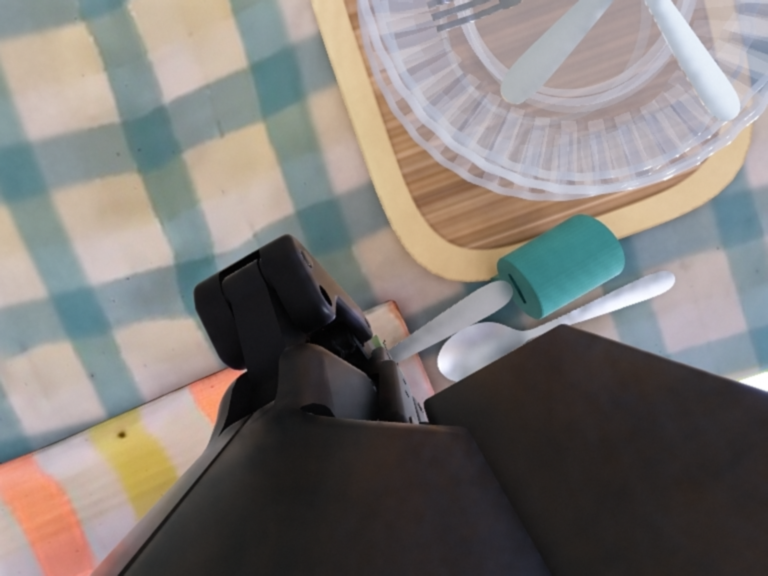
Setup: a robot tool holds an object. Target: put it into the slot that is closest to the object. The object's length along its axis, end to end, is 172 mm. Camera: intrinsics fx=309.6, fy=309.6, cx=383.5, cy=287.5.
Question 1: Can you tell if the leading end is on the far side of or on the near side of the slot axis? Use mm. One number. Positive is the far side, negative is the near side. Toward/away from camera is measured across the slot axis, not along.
-1.6
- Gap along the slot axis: 2.7 mm
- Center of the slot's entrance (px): (517,289)
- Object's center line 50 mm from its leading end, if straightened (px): (431,332)
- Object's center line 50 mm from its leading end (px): (431,332)
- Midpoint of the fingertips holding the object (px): (375,363)
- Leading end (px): (511,286)
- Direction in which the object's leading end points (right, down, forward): [0.87, -0.50, 0.00]
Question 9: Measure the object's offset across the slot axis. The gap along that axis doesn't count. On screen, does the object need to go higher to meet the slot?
No
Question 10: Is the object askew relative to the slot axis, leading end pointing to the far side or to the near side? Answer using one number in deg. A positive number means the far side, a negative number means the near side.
2
